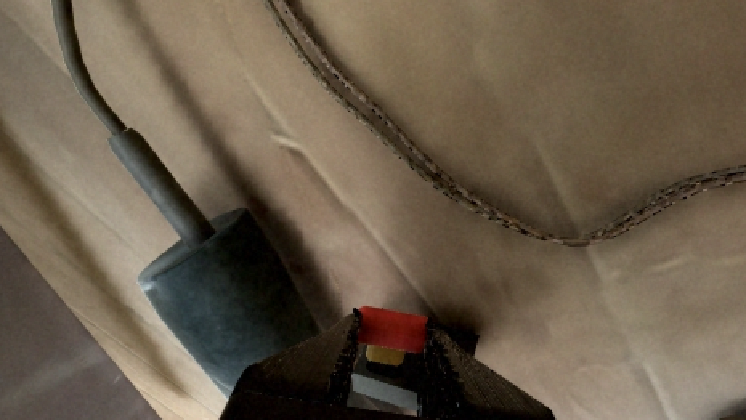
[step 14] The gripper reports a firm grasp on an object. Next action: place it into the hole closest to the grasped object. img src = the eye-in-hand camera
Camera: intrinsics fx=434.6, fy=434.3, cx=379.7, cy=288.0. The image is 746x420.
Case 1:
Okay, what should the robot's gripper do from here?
Swing the object's tail end 5.9° left and 4.9° away from the camera, pivoting on its leading end. Twist it 11.8° clockwise, as seen from its tail end. Move the object 0.002 m away from the camera. Then push it straight in.

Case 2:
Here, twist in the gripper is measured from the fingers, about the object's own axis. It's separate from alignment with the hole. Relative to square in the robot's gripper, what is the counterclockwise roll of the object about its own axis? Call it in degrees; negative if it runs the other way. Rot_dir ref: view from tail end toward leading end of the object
-2.0

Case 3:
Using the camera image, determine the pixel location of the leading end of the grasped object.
[384, 357]

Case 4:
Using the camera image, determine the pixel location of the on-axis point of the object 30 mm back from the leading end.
[393, 320]

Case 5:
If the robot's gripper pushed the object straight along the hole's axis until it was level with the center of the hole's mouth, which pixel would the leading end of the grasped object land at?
[383, 370]

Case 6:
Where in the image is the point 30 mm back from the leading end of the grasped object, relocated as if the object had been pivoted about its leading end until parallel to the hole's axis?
[385, 314]

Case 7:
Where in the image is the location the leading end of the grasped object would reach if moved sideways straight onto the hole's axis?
[384, 354]

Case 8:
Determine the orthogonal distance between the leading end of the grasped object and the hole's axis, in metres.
0.002 m
